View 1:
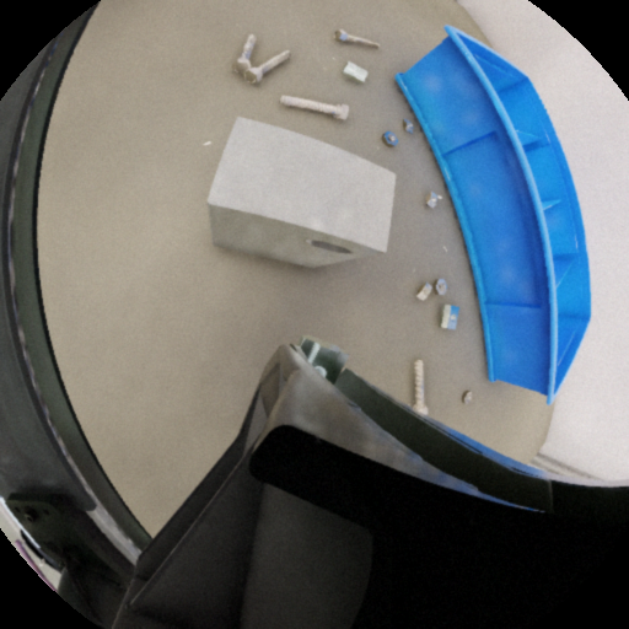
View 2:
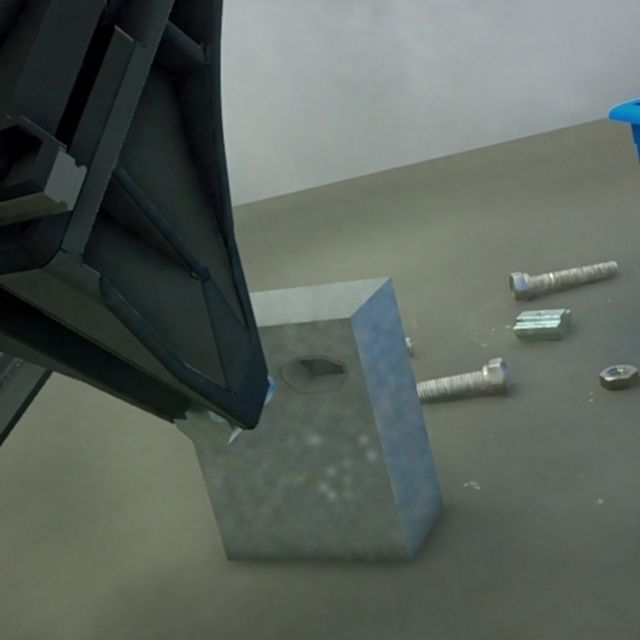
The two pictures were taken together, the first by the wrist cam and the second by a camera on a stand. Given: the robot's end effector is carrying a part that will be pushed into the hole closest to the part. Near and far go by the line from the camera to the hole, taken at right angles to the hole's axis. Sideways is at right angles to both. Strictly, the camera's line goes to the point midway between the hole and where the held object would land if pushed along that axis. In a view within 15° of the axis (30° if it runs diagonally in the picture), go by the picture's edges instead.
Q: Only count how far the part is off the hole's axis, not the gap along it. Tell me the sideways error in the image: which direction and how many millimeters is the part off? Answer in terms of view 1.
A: Right, 5.2 mm
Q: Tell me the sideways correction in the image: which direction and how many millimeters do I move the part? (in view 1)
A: Left, 5.2 mm
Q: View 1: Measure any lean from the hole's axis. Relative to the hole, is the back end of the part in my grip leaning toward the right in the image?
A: No
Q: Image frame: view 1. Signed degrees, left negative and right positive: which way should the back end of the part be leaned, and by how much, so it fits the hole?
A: +15°
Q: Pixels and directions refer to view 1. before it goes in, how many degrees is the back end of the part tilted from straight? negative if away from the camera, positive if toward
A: -5°
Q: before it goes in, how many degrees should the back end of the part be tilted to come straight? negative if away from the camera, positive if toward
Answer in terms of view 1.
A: +5°
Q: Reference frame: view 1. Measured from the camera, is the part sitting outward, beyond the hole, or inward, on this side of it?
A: Inward
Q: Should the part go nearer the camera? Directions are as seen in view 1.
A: No
